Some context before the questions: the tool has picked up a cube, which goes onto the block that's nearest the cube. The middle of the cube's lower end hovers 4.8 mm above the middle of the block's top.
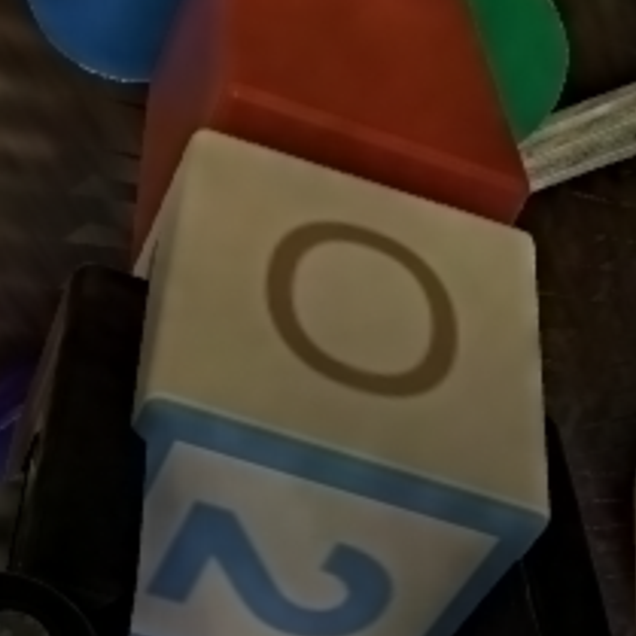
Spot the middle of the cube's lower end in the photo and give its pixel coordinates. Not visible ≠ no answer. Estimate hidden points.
(305, 290)
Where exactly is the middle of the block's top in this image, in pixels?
(321, 269)
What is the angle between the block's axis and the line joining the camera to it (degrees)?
32°
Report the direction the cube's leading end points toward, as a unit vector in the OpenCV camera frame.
[0.13, -0.65, 0.75]
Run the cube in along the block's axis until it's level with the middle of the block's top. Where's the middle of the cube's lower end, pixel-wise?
(303, 262)
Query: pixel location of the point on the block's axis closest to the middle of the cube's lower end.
(323, 298)
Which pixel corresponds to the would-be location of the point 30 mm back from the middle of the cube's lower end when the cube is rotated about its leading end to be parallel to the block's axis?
(321, 511)
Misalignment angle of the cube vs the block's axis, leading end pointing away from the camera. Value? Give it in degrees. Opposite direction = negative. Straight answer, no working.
-13
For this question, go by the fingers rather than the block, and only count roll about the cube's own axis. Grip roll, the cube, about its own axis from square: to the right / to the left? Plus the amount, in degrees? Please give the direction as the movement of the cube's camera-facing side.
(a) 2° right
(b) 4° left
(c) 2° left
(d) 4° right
c
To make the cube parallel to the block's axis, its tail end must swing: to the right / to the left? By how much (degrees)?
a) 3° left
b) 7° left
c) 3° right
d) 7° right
d
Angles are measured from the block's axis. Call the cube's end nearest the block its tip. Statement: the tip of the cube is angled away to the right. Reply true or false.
true
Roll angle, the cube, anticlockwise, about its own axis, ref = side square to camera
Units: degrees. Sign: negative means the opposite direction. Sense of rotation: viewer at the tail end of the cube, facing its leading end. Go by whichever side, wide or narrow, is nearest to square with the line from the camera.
-17
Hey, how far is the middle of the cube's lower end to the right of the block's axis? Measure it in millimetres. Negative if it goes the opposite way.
-1.5
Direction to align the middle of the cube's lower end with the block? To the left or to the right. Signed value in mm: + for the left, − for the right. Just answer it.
-1.5
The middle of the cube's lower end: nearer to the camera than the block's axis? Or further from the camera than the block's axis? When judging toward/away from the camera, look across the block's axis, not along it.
nearer
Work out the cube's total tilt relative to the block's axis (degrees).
14°
